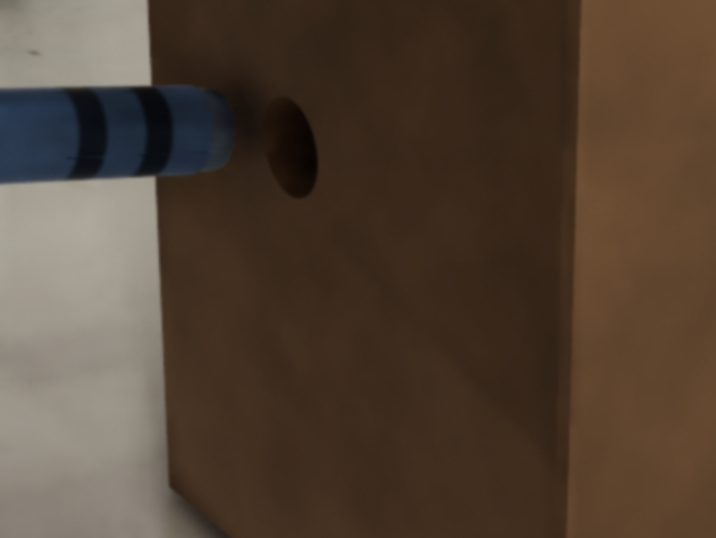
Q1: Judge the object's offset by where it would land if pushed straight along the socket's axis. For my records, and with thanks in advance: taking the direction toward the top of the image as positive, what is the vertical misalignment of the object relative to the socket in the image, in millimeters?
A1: +3.0 mm
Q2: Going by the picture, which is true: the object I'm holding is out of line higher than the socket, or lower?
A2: higher
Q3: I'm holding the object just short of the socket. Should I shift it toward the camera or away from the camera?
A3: I should shift it toward the camera.
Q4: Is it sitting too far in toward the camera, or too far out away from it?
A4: Too far out away from it
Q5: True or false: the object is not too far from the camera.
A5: False
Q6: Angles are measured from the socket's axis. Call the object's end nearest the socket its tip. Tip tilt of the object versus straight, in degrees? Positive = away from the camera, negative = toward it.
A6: +5°
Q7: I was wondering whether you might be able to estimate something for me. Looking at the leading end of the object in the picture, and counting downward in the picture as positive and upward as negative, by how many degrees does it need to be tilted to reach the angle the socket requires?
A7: -9°
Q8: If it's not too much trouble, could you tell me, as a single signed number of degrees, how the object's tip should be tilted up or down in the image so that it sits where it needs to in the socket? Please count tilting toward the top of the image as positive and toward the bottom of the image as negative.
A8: +9°
